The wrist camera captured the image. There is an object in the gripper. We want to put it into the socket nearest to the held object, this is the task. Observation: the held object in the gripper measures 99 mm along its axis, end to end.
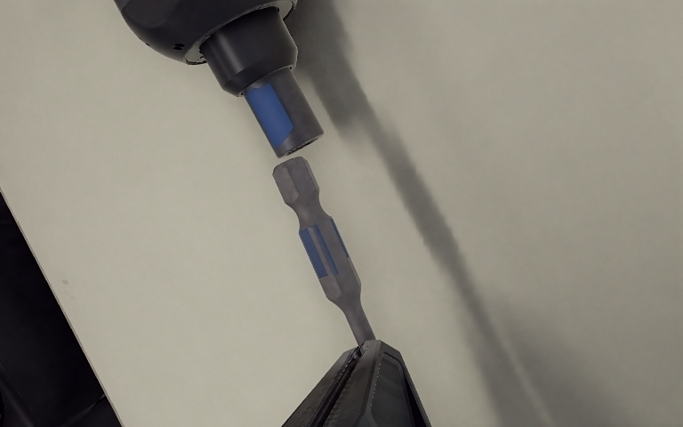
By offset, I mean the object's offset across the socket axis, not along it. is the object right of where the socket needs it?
no
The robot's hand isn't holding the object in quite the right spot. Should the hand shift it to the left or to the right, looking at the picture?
It should shift it to the right.
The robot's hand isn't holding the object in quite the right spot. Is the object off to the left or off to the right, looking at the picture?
It's off to the left.
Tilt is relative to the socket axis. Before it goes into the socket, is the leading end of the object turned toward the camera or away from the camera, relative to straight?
away
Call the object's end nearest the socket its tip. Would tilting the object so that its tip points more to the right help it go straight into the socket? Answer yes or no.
no
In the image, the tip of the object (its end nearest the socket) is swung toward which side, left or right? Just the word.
right
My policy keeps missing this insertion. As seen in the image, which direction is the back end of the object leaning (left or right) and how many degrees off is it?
Left, 5 degrees
